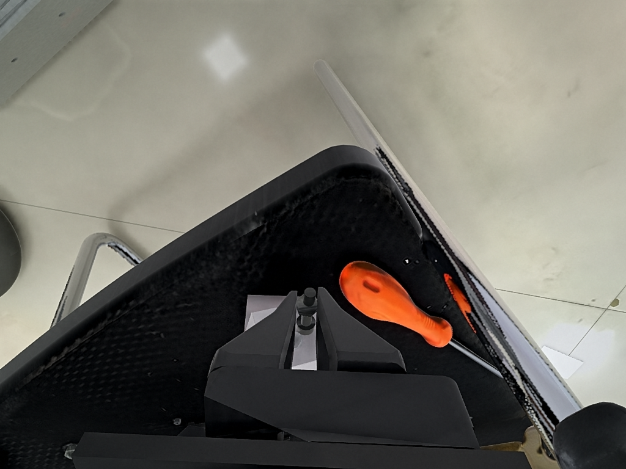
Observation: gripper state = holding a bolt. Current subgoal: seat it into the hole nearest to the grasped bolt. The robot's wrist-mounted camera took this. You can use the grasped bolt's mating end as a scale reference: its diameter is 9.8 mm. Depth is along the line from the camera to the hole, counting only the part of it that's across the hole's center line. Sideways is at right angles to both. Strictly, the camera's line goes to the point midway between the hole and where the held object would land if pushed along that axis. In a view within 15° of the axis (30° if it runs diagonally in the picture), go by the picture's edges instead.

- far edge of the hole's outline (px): (297, 332)
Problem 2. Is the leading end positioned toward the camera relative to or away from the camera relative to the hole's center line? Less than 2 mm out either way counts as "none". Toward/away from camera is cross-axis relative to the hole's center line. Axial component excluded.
none
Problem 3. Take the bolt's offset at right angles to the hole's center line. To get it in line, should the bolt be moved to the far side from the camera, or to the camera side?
To the far side from the camera, 1.4 mm.
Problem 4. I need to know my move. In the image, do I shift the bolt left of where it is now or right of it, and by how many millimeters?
Left of it, 2.6 mm
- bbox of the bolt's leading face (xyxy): [295, 319, 314, 336]
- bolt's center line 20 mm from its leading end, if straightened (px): (315, 309)
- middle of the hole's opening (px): (292, 339)
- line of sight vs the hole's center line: 27 deg
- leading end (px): (305, 327)
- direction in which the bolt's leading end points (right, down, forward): [-0.08, 0.66, 0.75]
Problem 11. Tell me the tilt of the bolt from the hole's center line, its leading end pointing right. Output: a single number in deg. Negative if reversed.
11
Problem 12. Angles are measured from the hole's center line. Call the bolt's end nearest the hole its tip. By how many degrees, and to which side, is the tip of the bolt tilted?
11° to the right
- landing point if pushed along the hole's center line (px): (295, 343)
